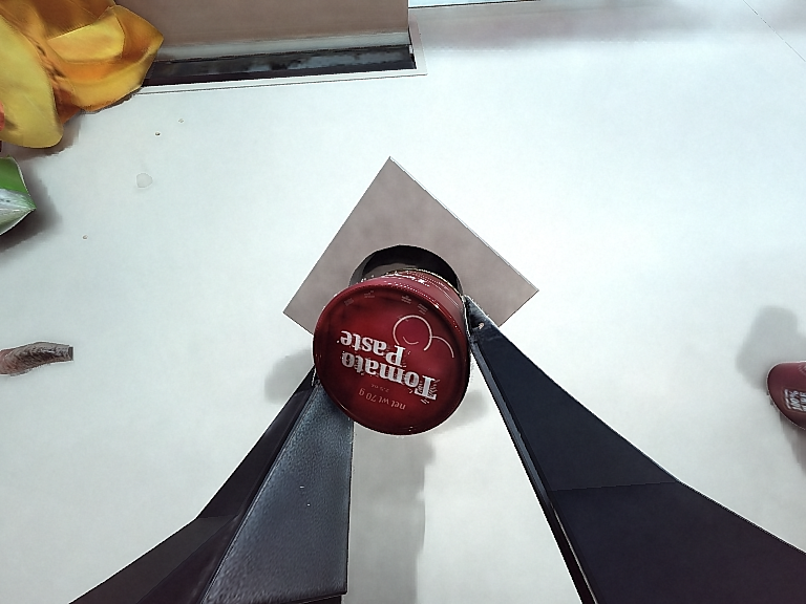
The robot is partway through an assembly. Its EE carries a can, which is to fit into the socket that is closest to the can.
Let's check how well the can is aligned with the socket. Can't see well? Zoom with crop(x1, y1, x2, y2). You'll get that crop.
crop(260, 200, 510, 450)
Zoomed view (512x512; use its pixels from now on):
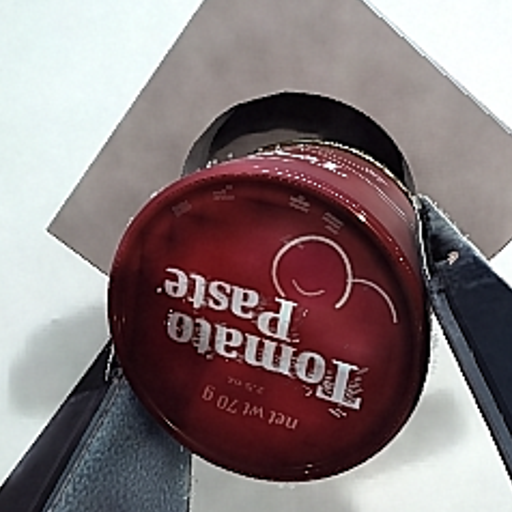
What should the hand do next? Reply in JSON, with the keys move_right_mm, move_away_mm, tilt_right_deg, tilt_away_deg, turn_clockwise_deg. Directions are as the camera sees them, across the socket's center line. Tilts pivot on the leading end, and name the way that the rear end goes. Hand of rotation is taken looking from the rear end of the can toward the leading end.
{"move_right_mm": -5.0, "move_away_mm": -7.6, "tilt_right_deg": 10, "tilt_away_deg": 4, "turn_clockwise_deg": 0}
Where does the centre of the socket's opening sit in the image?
(296, 214)
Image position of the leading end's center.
(309, 260)
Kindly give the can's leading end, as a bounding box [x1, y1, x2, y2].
[199, 138, 435, 370]
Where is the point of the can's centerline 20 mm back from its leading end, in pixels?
(285, 291)
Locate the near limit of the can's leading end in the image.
(336, 141)
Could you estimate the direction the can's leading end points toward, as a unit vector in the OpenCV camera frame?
[0.26, -0.20, 0.95]
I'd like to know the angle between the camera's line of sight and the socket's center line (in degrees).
19
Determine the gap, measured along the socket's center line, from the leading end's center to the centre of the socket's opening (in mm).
7.3
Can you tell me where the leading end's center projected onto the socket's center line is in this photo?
(294, 224)
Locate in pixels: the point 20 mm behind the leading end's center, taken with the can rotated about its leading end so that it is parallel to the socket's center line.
(303, 302)
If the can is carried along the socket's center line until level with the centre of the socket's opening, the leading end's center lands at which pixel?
(311, 248)
